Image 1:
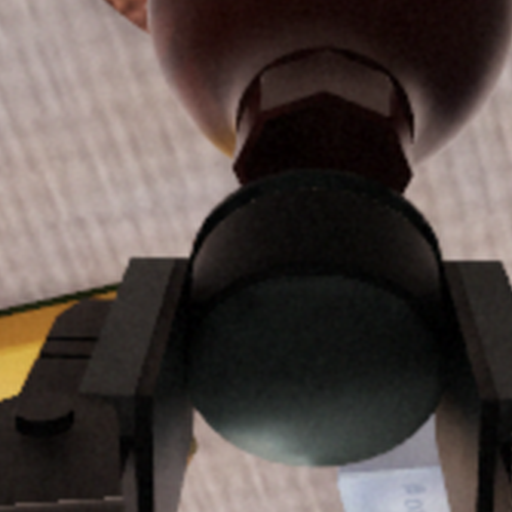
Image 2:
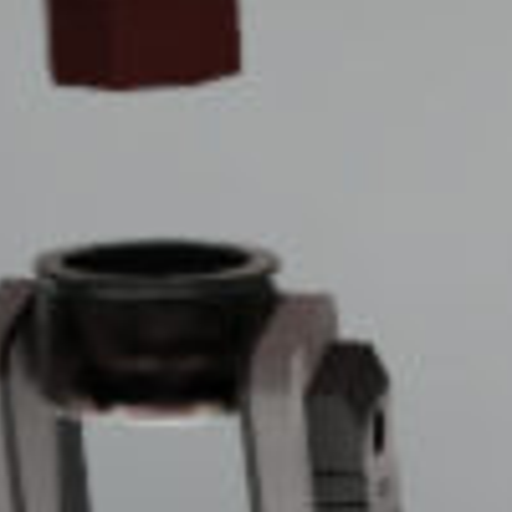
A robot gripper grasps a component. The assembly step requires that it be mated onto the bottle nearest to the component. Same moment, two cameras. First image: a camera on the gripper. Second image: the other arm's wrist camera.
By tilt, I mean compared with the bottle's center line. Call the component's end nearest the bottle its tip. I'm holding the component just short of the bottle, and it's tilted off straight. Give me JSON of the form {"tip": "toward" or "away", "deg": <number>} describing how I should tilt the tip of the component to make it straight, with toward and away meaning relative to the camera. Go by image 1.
{"tip": "away", "deg": 5}
